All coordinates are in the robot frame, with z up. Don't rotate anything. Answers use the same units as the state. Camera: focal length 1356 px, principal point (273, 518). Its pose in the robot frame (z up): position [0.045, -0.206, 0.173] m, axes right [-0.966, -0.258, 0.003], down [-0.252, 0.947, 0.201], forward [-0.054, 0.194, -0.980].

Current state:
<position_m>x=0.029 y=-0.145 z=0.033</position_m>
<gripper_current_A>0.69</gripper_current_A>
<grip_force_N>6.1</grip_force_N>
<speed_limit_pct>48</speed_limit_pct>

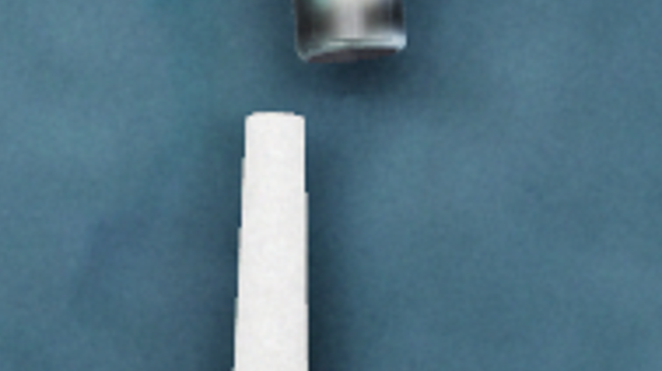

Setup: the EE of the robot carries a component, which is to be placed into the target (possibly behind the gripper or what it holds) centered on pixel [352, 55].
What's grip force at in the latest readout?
6.1 N
